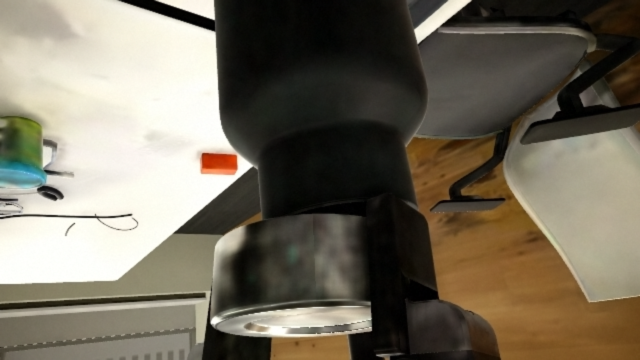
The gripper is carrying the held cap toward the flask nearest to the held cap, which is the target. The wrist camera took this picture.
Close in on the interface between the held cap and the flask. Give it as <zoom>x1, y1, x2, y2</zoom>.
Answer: <zoom>110, 10, 460, 360</zoom>
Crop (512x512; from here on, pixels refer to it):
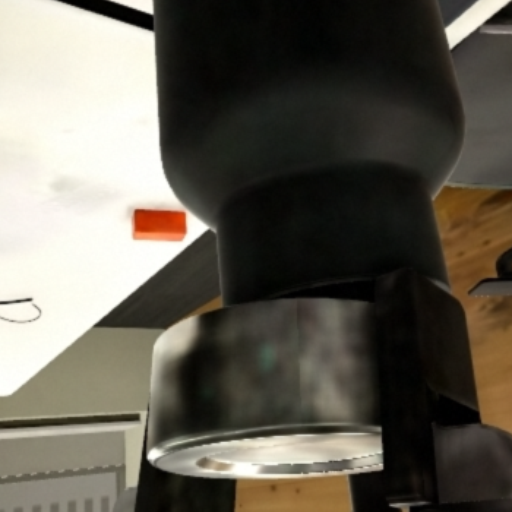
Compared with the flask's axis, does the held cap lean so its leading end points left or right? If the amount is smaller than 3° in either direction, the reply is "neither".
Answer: Right
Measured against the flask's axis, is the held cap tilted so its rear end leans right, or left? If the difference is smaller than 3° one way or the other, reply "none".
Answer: Left
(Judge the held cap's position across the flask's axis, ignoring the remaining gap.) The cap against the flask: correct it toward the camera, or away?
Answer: away
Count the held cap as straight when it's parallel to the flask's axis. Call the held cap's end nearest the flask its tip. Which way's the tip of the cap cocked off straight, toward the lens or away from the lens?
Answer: Away
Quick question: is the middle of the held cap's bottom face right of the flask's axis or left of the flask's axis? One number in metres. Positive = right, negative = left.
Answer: -0.010
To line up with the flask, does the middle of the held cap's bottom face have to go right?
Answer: Yes
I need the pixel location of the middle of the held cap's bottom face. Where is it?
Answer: x=295, y=349
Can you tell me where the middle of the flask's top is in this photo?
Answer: x=337, y=312
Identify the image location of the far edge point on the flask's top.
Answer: x=337, y=336
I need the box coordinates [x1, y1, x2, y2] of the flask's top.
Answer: [223, 274, 453, 339]
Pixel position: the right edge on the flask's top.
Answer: x=451, y=297
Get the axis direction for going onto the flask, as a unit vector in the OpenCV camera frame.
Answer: [-0.13, -0.93, 0.34]
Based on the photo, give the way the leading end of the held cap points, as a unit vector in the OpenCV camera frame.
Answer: [-0.05, -0.89, 0.45]
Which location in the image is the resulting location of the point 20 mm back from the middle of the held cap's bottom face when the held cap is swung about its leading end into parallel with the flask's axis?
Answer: x=307, y=450
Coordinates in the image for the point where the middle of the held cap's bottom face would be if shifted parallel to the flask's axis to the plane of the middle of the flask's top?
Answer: x=291, y=315
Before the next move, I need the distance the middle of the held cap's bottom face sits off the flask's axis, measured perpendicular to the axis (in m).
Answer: 0.010 m
